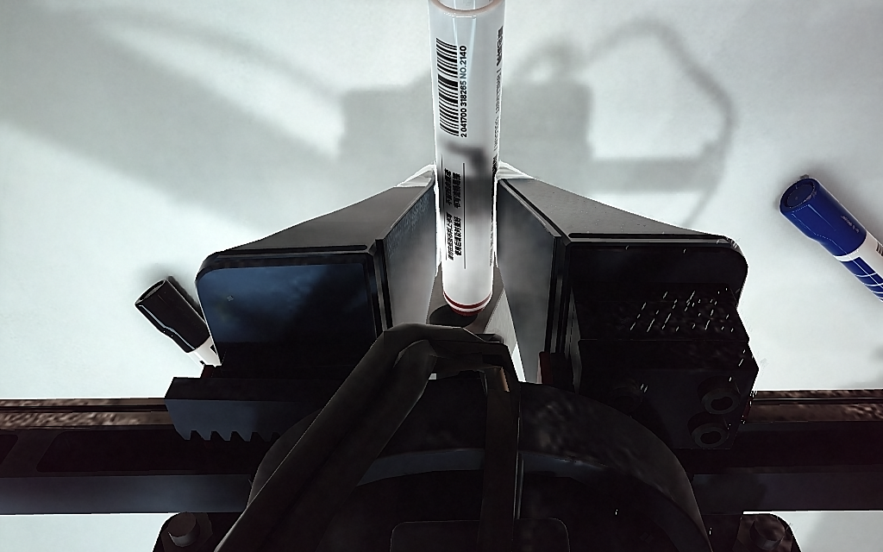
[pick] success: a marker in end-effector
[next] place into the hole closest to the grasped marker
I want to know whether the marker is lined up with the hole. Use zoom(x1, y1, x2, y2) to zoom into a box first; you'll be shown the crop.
zoom(330, 130, 560, 360)
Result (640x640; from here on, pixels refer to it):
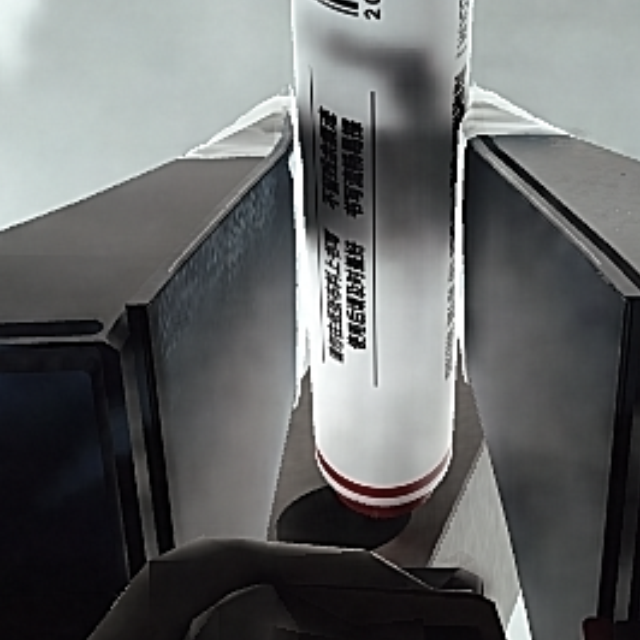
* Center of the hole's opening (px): [343, 518]
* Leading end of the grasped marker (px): [383, 475]
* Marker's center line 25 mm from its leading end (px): [382, 355]
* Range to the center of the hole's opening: 22.1 cm
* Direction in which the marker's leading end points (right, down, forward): [0.03, 0.54, 0.84]
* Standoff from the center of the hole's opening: 4 mm
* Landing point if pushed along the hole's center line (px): [388, 505]
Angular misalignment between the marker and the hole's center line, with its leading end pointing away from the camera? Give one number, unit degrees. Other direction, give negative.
28.5
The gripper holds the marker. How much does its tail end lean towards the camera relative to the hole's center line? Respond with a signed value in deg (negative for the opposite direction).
28.5
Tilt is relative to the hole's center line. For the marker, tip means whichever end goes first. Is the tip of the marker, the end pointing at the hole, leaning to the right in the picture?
No
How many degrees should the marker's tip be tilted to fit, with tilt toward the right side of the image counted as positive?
4.9°
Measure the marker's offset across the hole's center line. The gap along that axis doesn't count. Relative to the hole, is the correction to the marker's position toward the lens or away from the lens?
Toward the lens
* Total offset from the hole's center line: 6 mm
